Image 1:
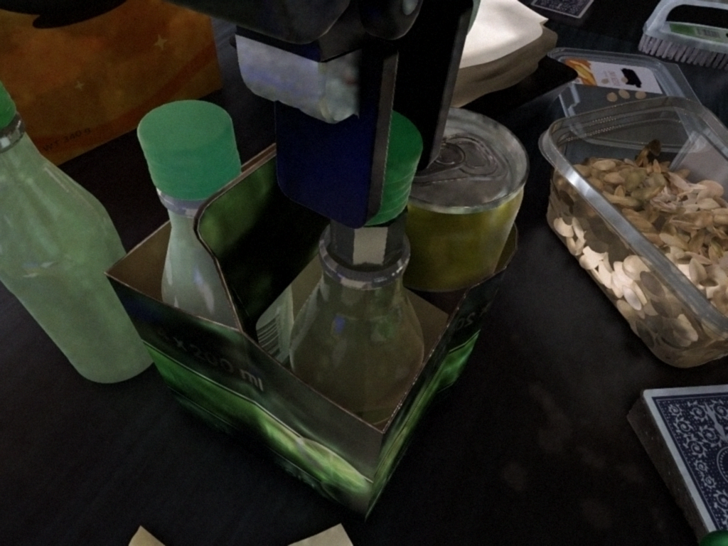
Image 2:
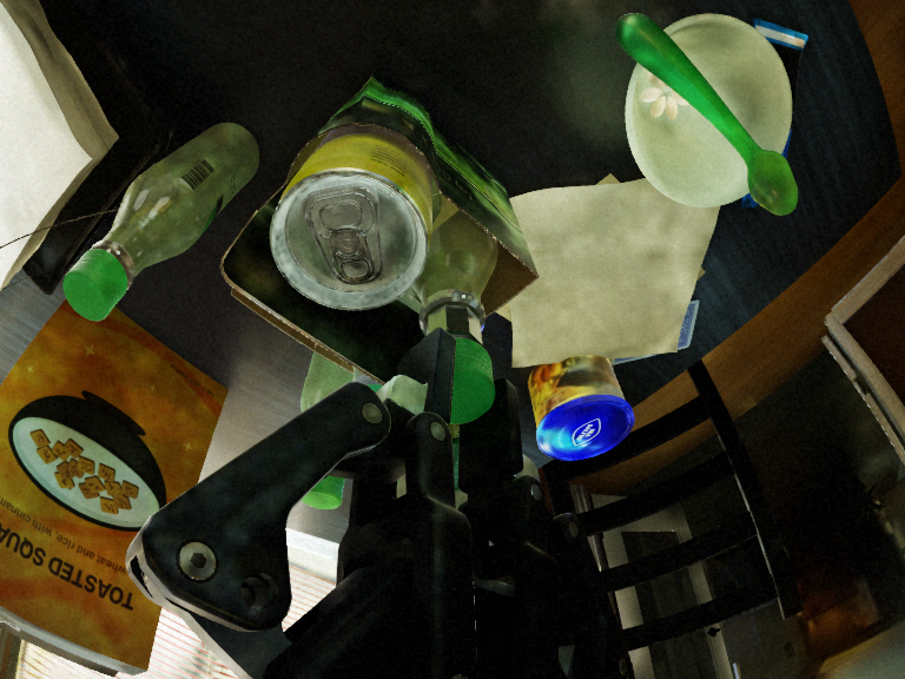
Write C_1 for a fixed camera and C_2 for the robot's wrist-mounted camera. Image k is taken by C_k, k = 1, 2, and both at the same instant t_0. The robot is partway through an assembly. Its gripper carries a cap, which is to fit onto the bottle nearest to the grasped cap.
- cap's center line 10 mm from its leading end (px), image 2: x=455, y=382
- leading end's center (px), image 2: x=454, y=364
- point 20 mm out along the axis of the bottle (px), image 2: x=457, y=394
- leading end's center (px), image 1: x=354, y=193
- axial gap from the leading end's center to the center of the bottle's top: 2.8 mm
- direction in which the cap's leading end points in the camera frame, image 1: [-0.18, 0.65, 0.74]
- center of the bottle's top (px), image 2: x=454, y=351
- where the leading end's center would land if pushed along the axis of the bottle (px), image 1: x=353, y=201

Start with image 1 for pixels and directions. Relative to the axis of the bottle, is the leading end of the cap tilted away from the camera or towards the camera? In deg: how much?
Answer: 2 deg towards

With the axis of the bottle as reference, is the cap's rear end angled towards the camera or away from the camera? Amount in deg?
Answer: 2 deg away
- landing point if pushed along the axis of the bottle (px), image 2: x=454, y=359
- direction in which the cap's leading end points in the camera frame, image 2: [-0.04, -0.56, 0.83]

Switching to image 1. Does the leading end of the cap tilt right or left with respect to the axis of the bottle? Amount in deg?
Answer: 7 deg left
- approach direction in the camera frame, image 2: [-0.04, -0.67, 0.74]
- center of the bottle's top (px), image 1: x=368, y=200
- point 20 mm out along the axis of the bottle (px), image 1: x=373, y=131

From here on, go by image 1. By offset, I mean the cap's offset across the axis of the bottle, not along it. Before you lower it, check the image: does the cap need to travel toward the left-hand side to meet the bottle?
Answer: No

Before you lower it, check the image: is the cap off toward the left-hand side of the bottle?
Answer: Yes
